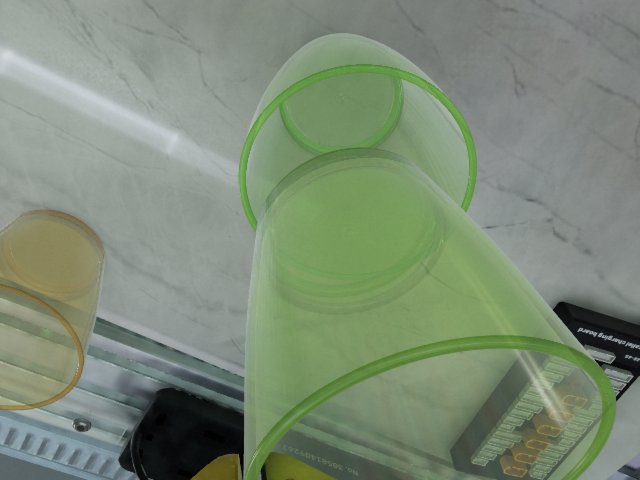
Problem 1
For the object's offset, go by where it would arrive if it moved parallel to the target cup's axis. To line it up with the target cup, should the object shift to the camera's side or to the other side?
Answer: the other side

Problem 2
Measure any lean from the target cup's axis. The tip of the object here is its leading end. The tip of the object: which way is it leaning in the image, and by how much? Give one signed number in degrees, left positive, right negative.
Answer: 7°

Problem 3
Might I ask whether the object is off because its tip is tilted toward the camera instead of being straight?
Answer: Yes

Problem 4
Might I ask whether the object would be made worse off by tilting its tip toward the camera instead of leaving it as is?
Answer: Yes

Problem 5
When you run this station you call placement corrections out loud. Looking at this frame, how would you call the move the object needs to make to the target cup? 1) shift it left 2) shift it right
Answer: 2

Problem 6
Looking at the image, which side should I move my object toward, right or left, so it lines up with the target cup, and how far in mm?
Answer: Right, 6 mm

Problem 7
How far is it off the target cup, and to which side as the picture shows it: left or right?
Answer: 6 mm to the left
